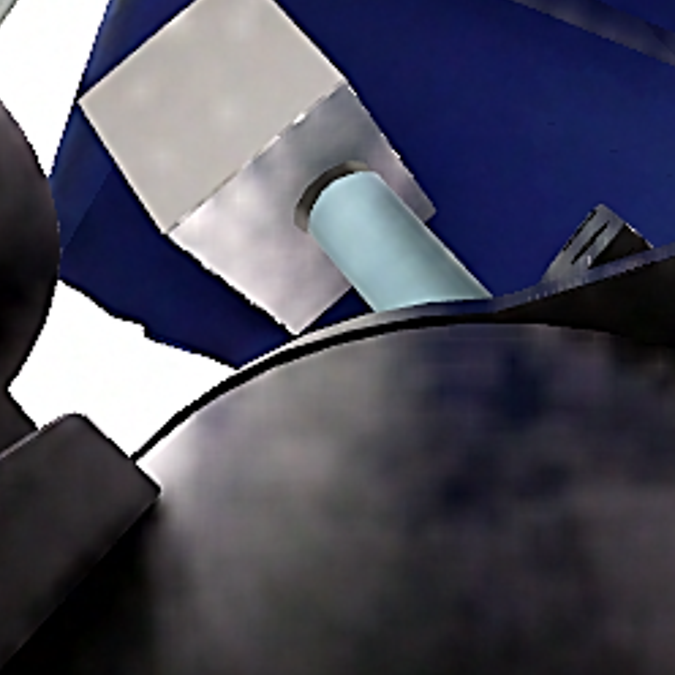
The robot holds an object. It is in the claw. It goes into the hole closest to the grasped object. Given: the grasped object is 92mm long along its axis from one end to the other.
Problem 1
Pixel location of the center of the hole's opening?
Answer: [333, 198]

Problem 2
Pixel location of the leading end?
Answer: [339, 198]

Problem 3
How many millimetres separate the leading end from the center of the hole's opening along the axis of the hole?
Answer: 2.3 mm

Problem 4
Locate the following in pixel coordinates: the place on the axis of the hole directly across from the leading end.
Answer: [340, 205]

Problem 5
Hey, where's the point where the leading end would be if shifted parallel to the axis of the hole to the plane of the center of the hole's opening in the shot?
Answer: [332, 190]

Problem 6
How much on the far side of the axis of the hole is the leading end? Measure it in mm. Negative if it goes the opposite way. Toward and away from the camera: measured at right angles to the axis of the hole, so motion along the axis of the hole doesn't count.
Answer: -2.2

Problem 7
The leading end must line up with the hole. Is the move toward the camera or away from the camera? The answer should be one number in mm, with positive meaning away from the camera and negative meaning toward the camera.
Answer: 2.2
